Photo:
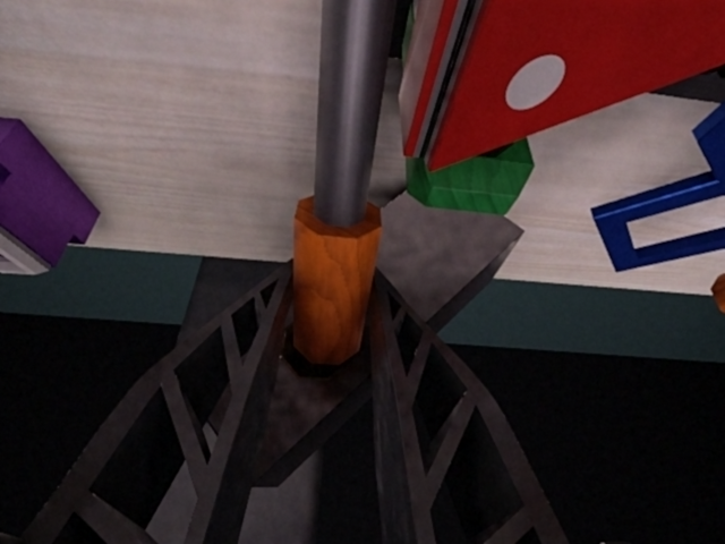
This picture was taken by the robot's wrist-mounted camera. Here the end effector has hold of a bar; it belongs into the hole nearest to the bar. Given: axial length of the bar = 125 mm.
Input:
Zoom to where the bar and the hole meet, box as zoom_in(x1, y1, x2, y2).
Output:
zoom_in(140, 120, 500, 480)
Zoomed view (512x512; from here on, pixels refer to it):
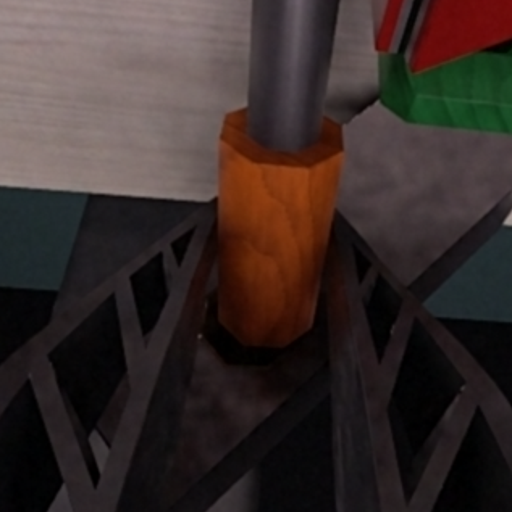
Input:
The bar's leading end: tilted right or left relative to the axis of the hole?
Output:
Left
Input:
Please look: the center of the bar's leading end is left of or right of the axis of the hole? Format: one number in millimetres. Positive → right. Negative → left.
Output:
3
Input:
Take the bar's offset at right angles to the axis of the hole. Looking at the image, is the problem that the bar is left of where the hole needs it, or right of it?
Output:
It's right of it.
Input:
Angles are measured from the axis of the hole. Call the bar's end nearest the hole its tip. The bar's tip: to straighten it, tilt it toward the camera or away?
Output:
Away, by 18°.
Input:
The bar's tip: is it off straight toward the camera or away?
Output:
Toward, by 18°.
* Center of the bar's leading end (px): (266, 309)
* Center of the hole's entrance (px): (251, 318)
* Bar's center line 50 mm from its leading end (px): (290, 55)
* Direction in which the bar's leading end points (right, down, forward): [-0.12, 0.76, 0.64]
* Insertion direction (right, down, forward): [-0.03, 0.50, 0.86]
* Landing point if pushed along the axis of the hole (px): (267, 317)
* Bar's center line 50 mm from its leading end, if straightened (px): (241, 143)
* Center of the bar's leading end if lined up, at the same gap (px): (250, 311)
